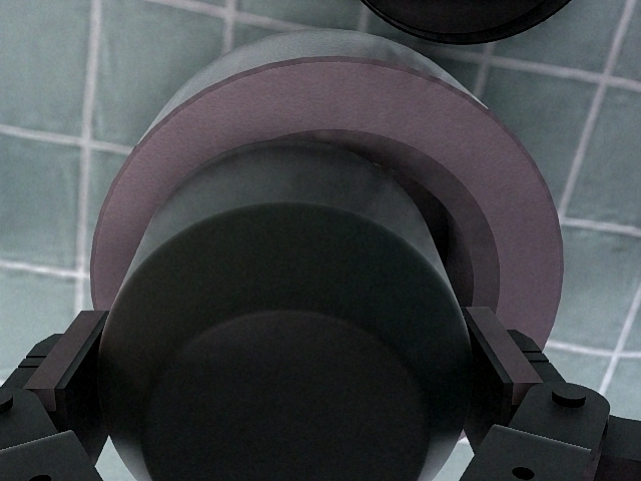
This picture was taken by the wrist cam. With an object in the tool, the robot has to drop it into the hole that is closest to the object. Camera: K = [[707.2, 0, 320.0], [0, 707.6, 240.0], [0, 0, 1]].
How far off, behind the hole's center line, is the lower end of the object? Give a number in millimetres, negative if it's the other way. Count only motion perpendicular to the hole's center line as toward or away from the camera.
-6.7
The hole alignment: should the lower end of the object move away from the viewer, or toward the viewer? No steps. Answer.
Away
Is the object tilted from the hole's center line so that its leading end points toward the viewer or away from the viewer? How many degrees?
Away, 6 degrees
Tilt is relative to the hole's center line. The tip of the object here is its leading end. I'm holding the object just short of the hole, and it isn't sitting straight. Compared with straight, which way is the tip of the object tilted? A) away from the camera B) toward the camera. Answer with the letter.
A
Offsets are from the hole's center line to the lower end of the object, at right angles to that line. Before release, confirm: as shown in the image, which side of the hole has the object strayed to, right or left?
Left
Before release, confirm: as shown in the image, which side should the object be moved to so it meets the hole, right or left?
Right
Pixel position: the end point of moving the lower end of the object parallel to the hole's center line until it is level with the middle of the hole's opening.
[288, 276]
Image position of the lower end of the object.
[288, 289]
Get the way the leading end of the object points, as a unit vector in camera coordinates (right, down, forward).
[-0.04, -0.30, 0.95]
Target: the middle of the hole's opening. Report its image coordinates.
[329, 297]
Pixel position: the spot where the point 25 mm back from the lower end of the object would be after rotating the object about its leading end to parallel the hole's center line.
[288, 341]
